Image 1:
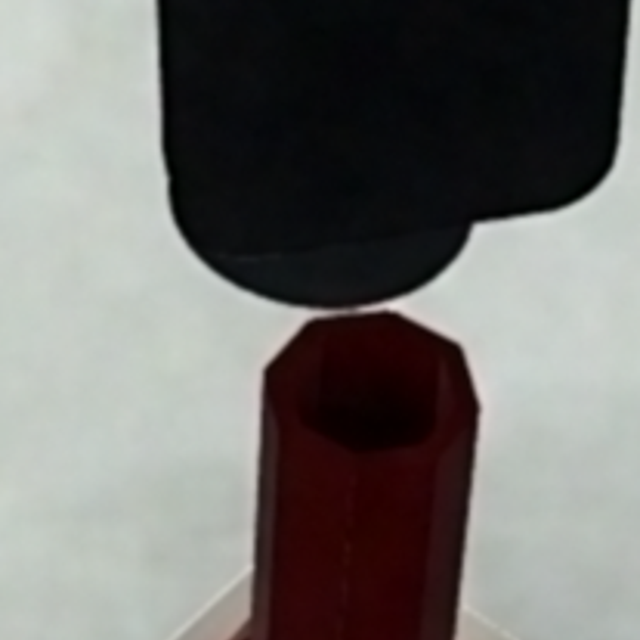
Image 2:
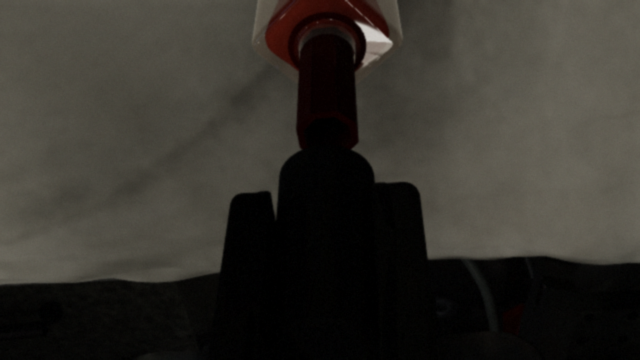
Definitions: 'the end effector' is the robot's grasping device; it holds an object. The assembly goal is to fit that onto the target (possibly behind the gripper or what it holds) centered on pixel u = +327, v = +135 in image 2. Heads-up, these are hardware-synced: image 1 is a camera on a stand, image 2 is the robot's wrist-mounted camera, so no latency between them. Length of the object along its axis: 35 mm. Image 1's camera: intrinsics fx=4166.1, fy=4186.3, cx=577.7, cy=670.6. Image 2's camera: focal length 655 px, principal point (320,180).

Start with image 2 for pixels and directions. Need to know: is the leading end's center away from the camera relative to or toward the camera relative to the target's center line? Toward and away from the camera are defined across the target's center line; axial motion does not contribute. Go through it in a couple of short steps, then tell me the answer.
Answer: Image 2: leading end at (326,179), target at (327,135)
Image 1: leading end at (322,198), target at (371,389)
Let g be the gap along the axis, d the offset away from image 2's camera, and s the offset to the right in image 2
s ≈ -0.2 mm
In image 2 it looks 7.7 mm out along the axis: 0.65 g + 0.76 d = 7.7
In image 1 it looks -3.5 mm across the axis (right is positive): 0.99 d - 0.15 s = -3.5
Solving: g = 16.0 mm, d = -3.6 mm
Answer: Toward
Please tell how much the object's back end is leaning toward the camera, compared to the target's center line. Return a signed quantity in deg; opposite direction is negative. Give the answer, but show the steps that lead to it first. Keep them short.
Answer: Leading end at (326,179)
30 mm back along its center line: (327,325)
If it were straight, that would be at (327,323)
The difference has a component of 1.6 px away from the camera
At about 3.92 px/mm, that's 1.6 / 3.92 = 0.4 mm
Its back end leans asin(0.4 / 30) = 1° that way, so its leading end points toward the camera
Answer: -1
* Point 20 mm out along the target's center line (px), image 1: (391,143)
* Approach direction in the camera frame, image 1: [-0.09, 0.61, 0.79]
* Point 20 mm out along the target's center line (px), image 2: (328,209)
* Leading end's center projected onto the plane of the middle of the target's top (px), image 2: (326,121)
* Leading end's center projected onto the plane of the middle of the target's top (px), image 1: (310,394)
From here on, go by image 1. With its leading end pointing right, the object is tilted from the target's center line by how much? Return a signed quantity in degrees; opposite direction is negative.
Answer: -1
